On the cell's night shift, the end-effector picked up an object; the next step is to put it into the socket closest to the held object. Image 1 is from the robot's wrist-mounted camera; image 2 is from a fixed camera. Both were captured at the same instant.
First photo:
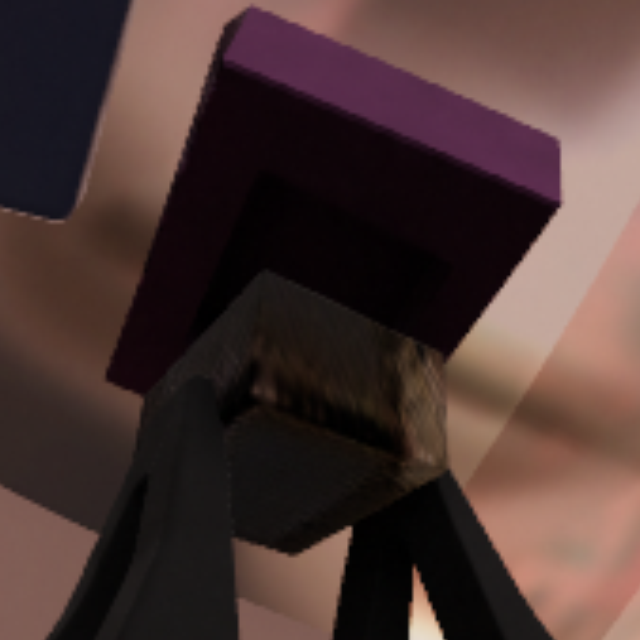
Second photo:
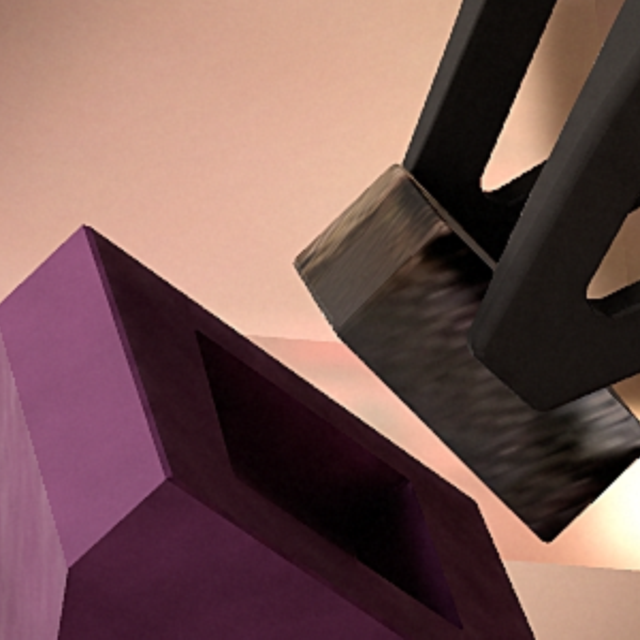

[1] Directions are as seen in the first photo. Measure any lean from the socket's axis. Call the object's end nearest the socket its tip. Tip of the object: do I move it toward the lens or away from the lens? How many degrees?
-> Away from the lens, 8°

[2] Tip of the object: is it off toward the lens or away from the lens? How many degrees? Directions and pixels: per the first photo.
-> Toward the lens, 8°

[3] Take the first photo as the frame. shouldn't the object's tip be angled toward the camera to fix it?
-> no

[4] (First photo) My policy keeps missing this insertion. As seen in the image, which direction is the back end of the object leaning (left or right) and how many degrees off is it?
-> Right, 8 degrees

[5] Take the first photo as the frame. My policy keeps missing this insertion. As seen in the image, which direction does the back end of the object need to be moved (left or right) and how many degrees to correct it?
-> Left, 8 degrees

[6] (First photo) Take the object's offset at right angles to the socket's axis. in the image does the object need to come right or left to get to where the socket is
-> right

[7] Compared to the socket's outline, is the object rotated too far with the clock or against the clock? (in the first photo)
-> with

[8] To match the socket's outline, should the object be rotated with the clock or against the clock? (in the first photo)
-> against

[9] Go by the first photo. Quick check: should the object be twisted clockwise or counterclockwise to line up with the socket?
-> counterclockwise
